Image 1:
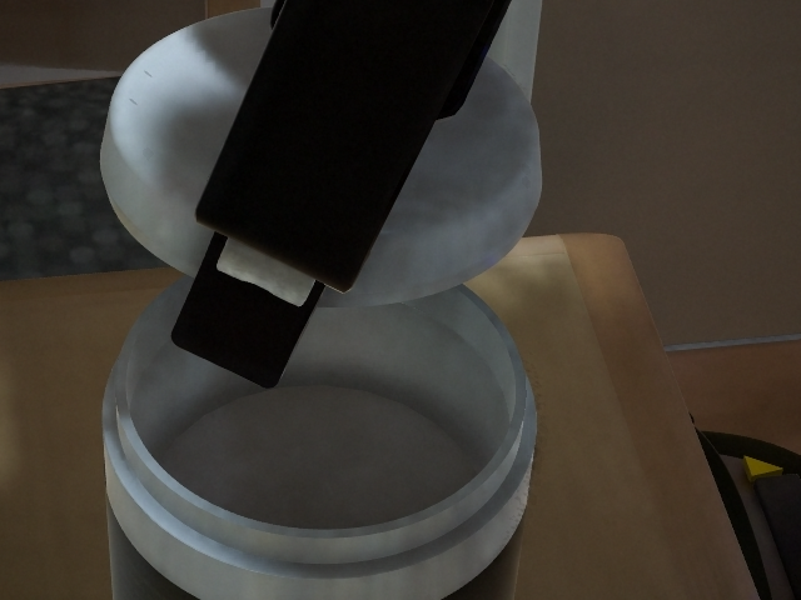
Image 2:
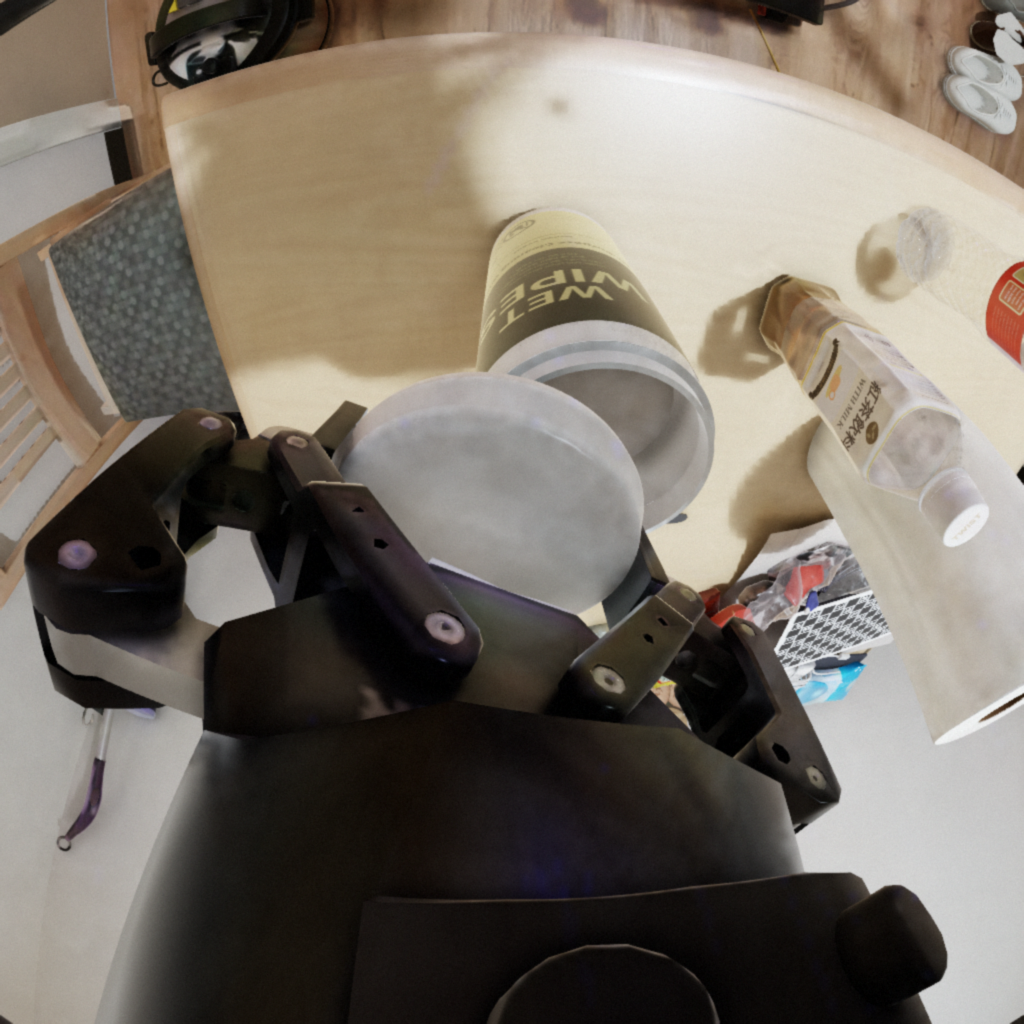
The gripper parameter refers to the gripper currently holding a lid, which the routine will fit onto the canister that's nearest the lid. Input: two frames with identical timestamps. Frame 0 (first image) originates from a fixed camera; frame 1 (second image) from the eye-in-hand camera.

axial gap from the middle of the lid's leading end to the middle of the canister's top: 21.2 mm
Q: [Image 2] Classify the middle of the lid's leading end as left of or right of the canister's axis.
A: left
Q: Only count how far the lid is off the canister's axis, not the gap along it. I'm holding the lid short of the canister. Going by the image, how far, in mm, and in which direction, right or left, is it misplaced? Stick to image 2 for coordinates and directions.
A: 33.3 mm, left
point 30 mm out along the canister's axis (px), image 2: [609, 541]
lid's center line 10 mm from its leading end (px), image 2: [483, 530]
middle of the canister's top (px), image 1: [321, 377]
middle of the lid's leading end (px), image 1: [321, 174]
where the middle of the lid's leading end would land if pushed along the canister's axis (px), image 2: [491, 456]
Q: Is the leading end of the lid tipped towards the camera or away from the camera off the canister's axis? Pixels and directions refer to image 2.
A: away
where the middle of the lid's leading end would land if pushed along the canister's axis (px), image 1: [319, 255]
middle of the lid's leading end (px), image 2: [488, 505]
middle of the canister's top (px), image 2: [598, 469]
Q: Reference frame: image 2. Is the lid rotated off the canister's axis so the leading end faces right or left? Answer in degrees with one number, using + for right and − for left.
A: +4.8
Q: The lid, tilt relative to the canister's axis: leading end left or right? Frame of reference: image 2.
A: right
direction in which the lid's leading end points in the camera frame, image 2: [0.10, -0.68, 0.72]
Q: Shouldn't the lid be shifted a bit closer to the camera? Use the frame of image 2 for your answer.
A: No
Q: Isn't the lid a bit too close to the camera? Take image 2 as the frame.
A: Yes
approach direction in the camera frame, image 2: [0.01, -0.72, 0.69]
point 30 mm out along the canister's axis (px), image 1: [325, 259]
